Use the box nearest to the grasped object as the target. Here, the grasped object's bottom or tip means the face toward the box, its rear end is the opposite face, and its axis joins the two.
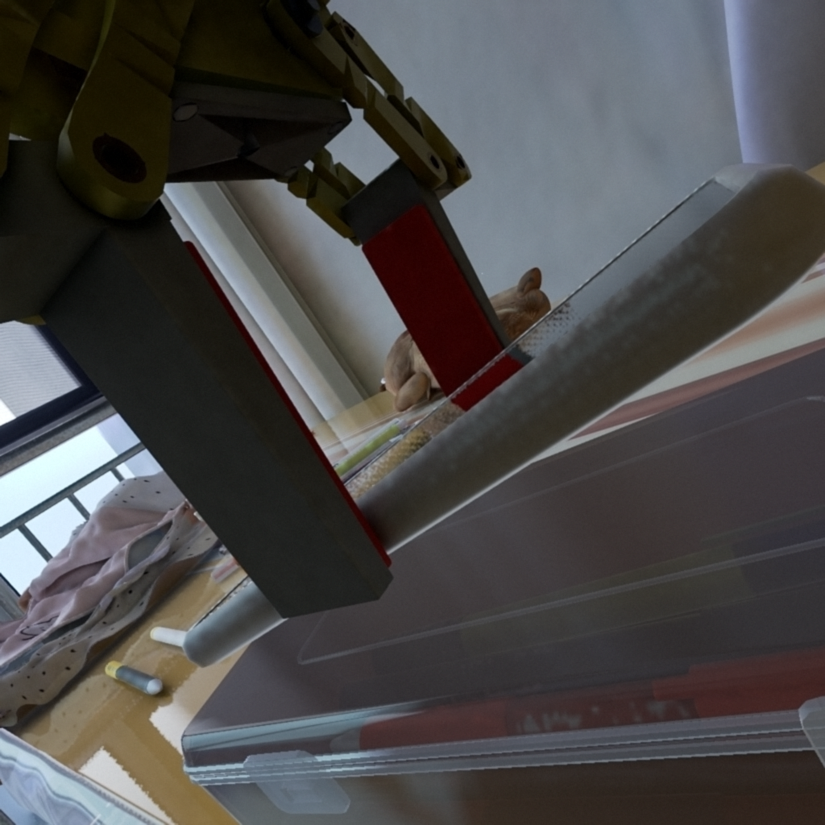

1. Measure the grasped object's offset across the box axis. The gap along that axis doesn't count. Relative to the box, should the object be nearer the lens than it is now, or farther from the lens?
Nearer
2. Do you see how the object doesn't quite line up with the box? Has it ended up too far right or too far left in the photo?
It's ended up too far left.
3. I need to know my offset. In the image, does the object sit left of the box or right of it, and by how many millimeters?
Left of it, 5.6 mm
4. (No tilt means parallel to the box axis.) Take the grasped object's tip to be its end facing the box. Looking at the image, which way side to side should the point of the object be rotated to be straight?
Left
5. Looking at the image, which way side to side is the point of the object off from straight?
Right
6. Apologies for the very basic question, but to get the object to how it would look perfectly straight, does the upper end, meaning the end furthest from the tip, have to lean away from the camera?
No
